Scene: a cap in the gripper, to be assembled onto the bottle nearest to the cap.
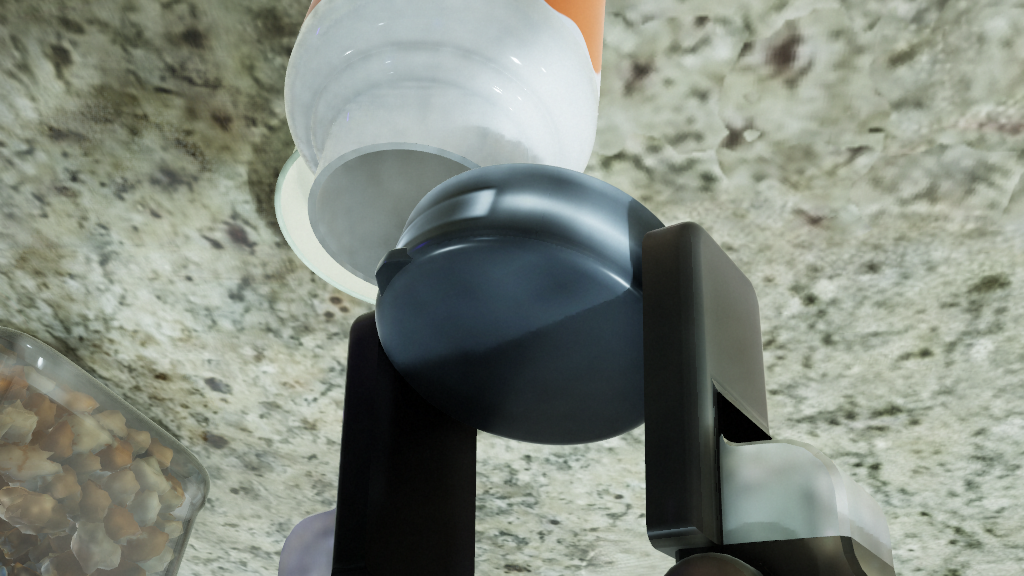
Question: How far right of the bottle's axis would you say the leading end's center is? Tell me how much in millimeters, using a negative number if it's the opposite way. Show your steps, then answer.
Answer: Leading end at (543, 278), bottle at (415, 226)
Gap along the axis ≈ 9.0 mm
Pushed straight on, it lands at (548, 231)
Its miss has a component of 132.0 px right
Scale that way ≈ 6.95 px/mm
Offset = 132.0 / 6.95 = 19.0 mm
Answer: 19.0
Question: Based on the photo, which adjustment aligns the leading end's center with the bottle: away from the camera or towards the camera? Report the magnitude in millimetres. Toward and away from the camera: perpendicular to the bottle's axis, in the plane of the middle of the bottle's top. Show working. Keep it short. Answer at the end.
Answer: Leading end at (543, 278), bottle at (415, 226)
Gap along the axis ≈ 9.0 mm
Pushed straight on, it lands at (548, 231)
Its miss has a component of 16.9 px towards the camera
Scale that way ≈ 4.83 px/mm
Offset = 16.9 / 4.83 = 3.5 mm
Answer: Away, 3.5 mm
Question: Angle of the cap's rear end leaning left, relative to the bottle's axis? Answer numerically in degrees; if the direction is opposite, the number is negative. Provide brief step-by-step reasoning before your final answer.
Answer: Leading end at (543, 278)
10 mm back along its center line: (528, 331)
If it were straight, that would be at (538, 335)
The difference has a component of 9.9 px left
At about 7.68 px/mm, that's 9.9 / 7.68 = 1.3 mm
Its rear end leans asin(1.3 / 10) = 7° that way, so its leading end points right
Answer: 7
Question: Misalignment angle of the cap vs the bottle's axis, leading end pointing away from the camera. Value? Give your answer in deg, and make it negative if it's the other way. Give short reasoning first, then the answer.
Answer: If it were straight, the cap would be seen about 48° from end-on
It's seen about 46° from end-on
Its rear end leans 48 - 46 = 2° towards the camera, so its leading end points away from the camera
Answer: 2
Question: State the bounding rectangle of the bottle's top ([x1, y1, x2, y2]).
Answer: [308, 142, 523, 297]
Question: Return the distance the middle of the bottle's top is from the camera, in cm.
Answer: 14.2 cm
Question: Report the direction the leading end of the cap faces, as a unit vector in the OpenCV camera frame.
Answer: [0.22, -0.70, 0.68]
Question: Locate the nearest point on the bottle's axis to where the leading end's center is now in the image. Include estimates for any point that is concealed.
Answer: (405, 272)
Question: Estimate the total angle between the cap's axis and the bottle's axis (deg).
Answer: 8°
